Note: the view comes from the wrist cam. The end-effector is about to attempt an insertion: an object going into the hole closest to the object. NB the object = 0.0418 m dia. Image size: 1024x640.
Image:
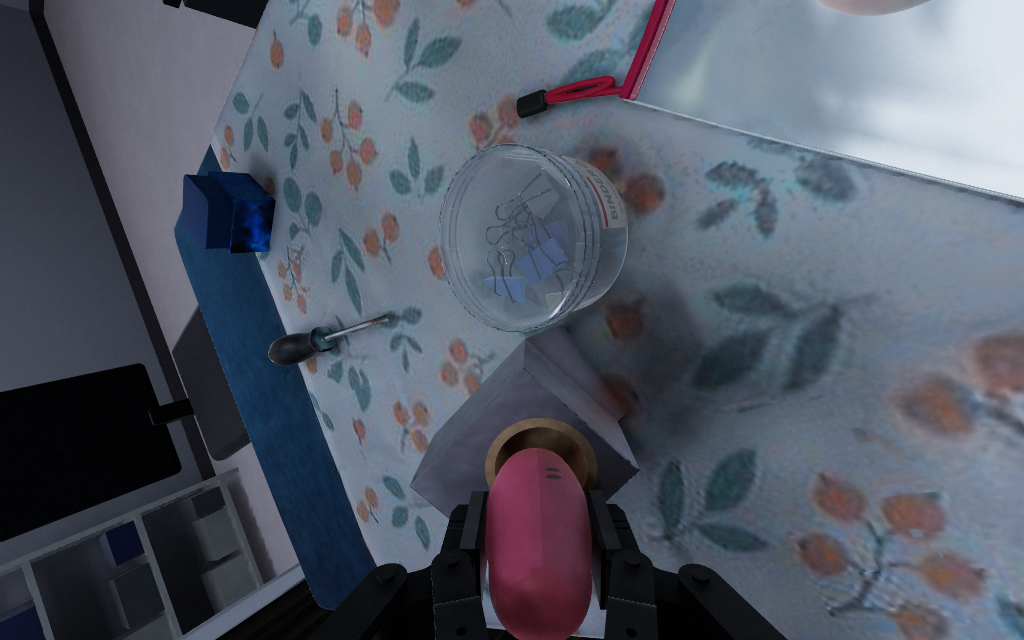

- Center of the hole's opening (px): x=540, y=470
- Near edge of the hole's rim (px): x=539, y=427
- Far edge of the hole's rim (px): x=542, y=511
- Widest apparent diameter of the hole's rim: 93 px
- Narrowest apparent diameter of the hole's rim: 84 px
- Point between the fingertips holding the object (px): x=537, y=520
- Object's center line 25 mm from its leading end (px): x=537, y=516
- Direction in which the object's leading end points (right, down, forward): [0.03, -0.20, 0.98]
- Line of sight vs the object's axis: 31.8°
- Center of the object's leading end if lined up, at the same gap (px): x=540, y=472
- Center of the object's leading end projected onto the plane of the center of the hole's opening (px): x=535, y=479

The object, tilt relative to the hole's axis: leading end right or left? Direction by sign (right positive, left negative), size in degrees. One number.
-0.8

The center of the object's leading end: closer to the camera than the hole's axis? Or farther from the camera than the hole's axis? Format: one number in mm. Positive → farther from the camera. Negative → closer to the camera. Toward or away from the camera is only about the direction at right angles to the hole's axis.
4.3

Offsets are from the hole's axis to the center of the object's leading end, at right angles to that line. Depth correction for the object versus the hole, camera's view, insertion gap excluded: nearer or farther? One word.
nearer
